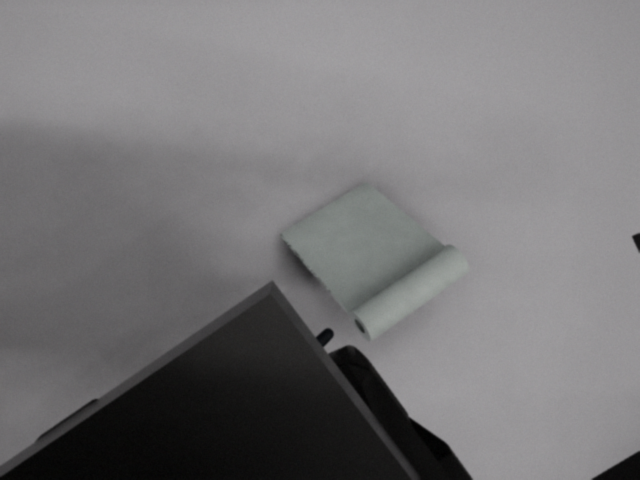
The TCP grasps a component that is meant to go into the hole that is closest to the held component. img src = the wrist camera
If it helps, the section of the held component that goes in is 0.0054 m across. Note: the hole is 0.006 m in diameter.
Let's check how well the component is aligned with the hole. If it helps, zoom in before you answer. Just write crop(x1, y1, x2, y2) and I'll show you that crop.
crop(290, 260, 390, 360)
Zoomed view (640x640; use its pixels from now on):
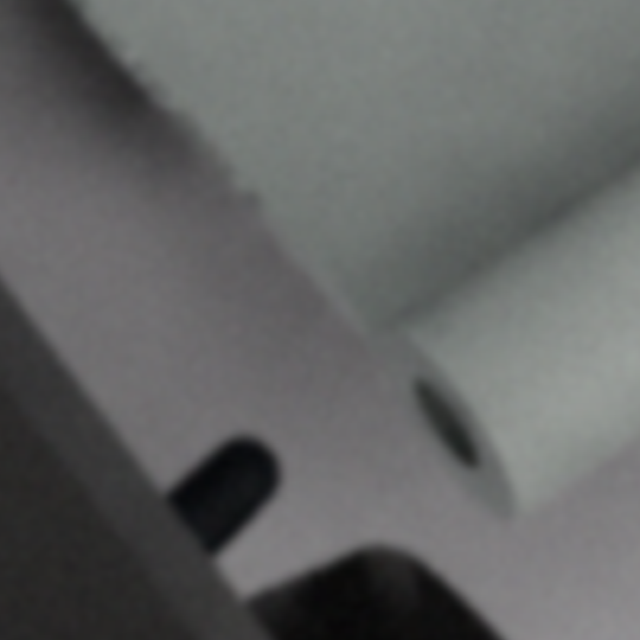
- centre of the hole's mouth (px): x=445, y=423
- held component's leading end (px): x=268, y=449
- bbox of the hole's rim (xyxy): [413, 378, 477, 468]
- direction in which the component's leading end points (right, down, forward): [0.72, -0.64, 0.27]
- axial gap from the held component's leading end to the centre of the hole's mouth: 10 mm
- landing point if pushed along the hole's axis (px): x=418, y=347

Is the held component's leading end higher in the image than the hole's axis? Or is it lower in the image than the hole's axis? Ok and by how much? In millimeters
4 mm higher

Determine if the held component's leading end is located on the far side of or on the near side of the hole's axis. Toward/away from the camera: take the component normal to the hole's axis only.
near side

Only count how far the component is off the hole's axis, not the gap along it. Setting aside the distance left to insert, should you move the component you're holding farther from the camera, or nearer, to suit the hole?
Farther

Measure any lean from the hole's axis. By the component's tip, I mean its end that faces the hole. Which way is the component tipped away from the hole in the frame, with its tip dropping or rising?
rising

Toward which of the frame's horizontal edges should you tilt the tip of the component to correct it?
Toward the bottom edge
